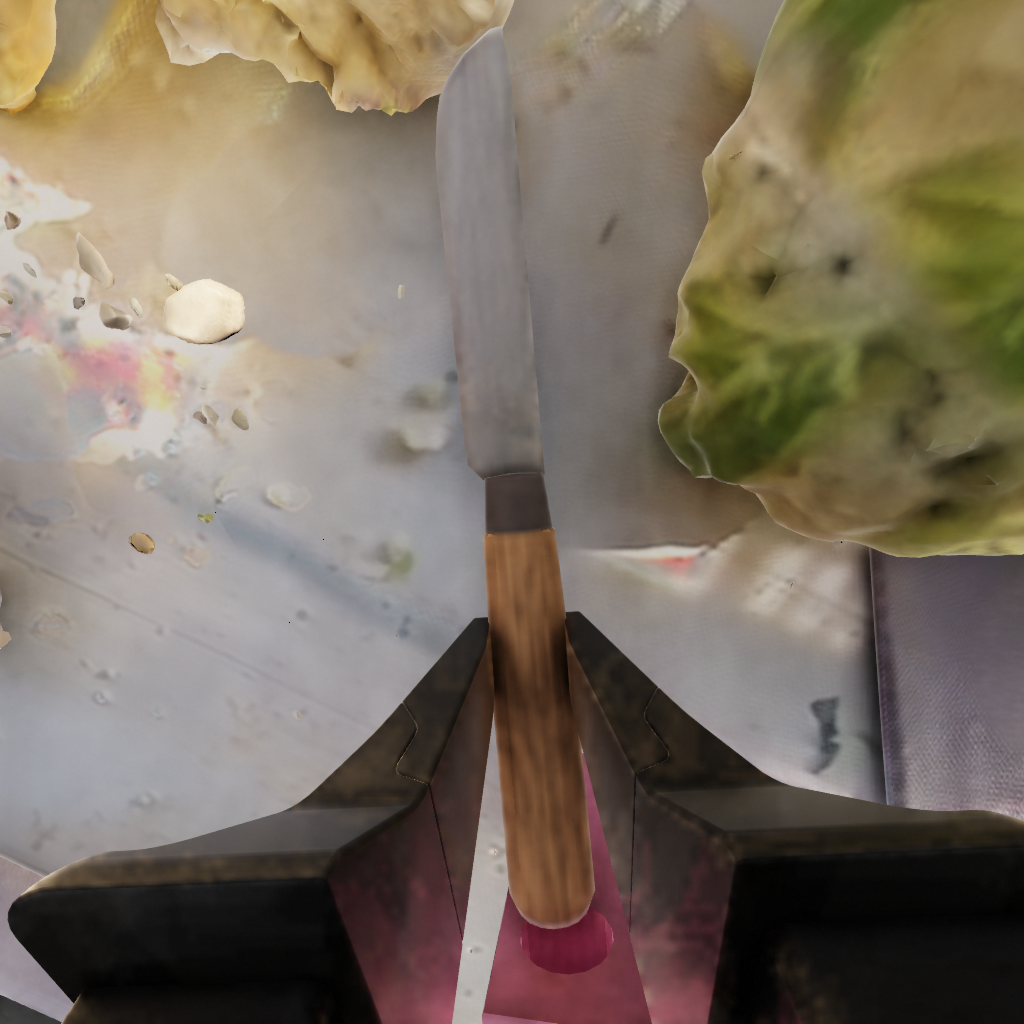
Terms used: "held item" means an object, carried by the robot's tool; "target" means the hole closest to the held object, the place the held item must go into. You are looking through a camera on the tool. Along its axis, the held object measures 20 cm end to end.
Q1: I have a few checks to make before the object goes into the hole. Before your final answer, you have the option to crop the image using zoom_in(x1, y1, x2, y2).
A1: zoom_in(290, 504, 810, 1024)
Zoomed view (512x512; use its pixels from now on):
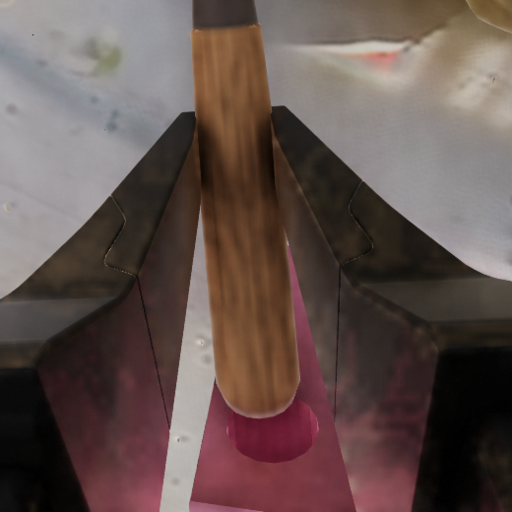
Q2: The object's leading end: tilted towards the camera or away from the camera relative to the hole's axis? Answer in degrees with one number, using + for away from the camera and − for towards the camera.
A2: 1
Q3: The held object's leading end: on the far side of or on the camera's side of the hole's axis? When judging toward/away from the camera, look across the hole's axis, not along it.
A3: far side
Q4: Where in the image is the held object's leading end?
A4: (259, 395)
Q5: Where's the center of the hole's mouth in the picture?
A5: (272, 424)
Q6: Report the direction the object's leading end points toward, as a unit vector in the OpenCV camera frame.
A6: [0.10, 0.99, 0.10]
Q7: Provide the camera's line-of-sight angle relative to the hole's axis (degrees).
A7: 41
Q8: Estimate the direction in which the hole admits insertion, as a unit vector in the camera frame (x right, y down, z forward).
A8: [0.09, 0.99, 0.09]
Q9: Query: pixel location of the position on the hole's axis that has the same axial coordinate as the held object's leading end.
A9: (271, 413)
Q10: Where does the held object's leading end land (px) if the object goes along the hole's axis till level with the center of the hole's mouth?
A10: (260, 405)
